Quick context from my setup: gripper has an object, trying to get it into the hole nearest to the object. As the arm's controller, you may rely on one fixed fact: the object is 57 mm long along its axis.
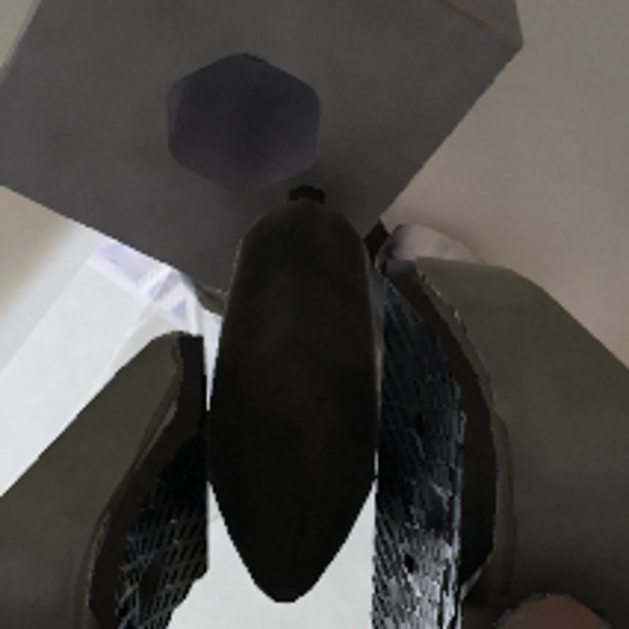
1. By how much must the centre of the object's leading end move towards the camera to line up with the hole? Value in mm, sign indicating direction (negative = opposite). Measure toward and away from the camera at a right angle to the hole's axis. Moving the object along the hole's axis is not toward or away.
8.6
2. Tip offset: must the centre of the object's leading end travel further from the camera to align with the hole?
no
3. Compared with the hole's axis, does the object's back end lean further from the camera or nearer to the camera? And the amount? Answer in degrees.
4 deg further
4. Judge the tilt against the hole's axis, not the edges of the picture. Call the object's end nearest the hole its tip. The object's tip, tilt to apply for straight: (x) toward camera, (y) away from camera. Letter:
y
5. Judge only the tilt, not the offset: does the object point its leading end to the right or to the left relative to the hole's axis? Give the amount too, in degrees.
1 deg left
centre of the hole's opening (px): (243, 126)
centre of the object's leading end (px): (306, 200)
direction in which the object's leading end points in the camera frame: [0.05, -0.64, 0.76]
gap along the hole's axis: 2.7 mm
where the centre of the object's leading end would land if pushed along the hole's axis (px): (307, 188)
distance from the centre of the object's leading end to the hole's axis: 12.6 mm
